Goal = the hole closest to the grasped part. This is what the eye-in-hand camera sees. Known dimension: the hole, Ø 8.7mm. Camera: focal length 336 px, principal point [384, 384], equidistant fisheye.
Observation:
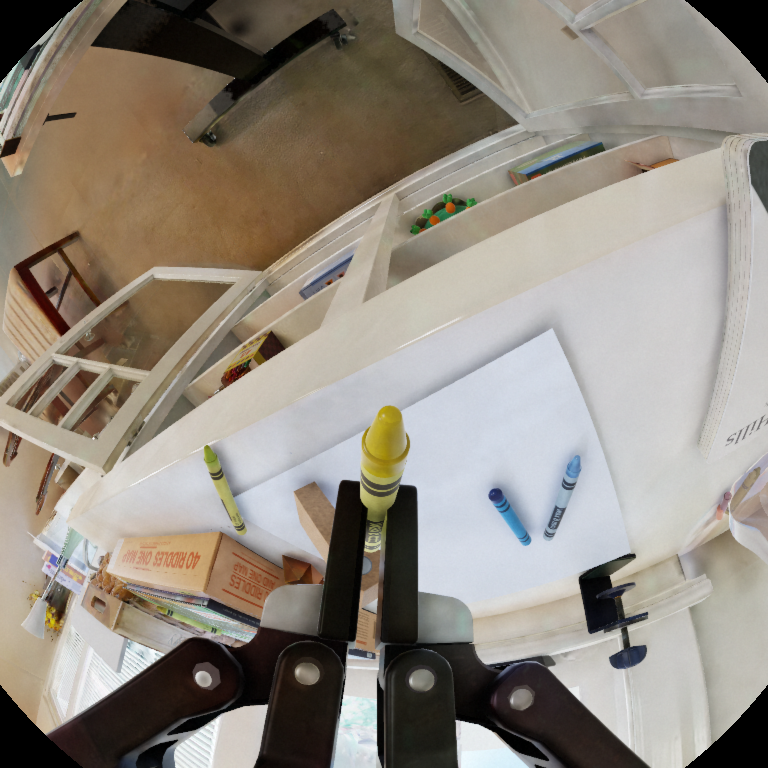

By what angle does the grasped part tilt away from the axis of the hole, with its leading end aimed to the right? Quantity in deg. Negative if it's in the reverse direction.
0
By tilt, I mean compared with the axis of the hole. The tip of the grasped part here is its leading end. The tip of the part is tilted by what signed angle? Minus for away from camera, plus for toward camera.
-13°
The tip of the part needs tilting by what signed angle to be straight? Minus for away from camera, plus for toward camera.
+13°
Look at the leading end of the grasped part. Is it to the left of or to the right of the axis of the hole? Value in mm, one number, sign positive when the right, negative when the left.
+2
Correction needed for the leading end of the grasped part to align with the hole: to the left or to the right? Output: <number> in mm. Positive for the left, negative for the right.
+2
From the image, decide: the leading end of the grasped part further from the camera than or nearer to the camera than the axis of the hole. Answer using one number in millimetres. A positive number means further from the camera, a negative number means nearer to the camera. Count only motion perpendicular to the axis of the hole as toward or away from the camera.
0
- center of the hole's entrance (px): [361, 565]
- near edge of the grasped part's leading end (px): [369, 552]
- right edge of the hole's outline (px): [370, 566]
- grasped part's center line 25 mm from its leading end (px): [372, 527]
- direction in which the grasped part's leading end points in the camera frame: [-0.07, 0.62, 0.78]
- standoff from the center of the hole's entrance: 28 mm
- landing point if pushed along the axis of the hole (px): [366, 566]
